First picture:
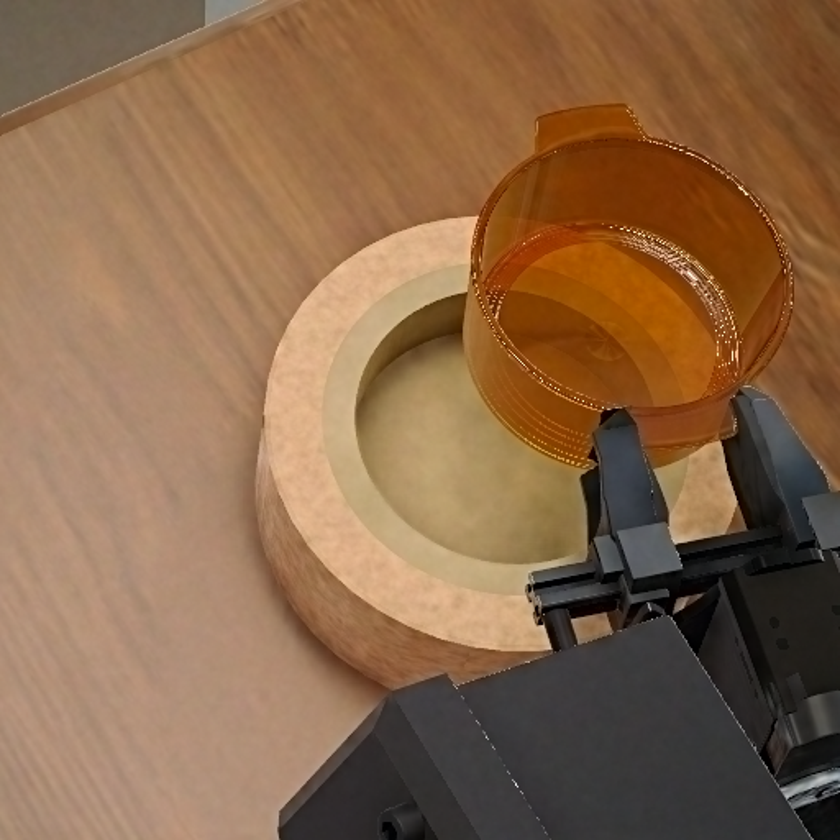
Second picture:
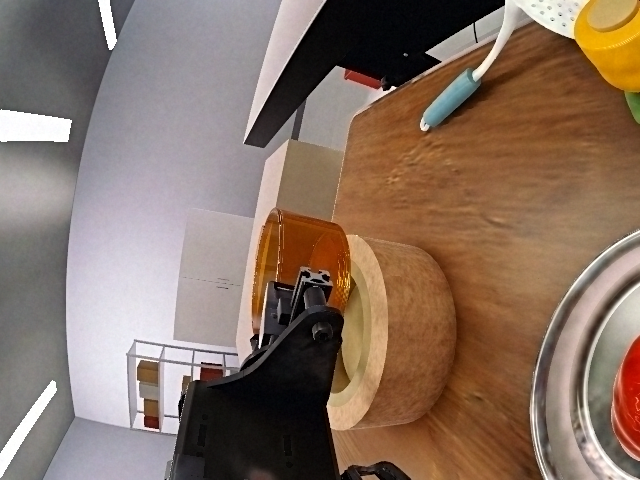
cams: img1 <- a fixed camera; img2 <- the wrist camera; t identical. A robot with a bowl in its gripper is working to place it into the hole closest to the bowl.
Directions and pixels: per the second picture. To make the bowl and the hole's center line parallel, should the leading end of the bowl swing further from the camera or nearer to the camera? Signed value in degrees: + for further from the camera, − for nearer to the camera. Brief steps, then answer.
If it were straight, the bowl would be seen about 69° from end-on
It's seen about 70° from end-on
Its tail end leans 70 - 69 = 1° further from the camera, so its leading end points nearer to the camera
Answer: 1
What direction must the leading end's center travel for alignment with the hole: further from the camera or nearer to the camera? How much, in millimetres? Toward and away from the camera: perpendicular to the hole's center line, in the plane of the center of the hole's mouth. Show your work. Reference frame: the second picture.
The second picture: leading end at (325, 283), hole at (334, 331)
The first picture: leading end at (605, 344), hole at (507, 423)
Let g be the gap along the axis, d the offset away from the second picture's camera, and s the offset downward in the second picture
s ≈ -31.3 mm
In the second picture it looks 7.7 mm out along the axis: 0.92 g + 0.39 d + 0.03 s = 7.7
In the first picture it looks 18.5 mm across the axis (right is positive): -0.91 d - 0.41 s = 18.5
Solving: g = 12.0 mm, d = -6.2 mm
Answer: 6.2 mm further
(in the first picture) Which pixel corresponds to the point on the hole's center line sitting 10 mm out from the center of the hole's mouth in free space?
(512, 406)
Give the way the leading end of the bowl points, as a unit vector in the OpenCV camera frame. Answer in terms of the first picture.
[-0.11, 0.45, 0.89]
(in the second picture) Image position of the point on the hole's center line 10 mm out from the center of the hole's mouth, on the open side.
(320, 331)
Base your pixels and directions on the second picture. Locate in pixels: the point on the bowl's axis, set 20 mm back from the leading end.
(295, 279)
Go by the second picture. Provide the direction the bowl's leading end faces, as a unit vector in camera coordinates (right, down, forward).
[0.94, 0.16, 0.31]
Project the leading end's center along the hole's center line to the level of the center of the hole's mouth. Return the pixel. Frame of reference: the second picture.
(342, 285)
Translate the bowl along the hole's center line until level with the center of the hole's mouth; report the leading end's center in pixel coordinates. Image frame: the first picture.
(597, 365)
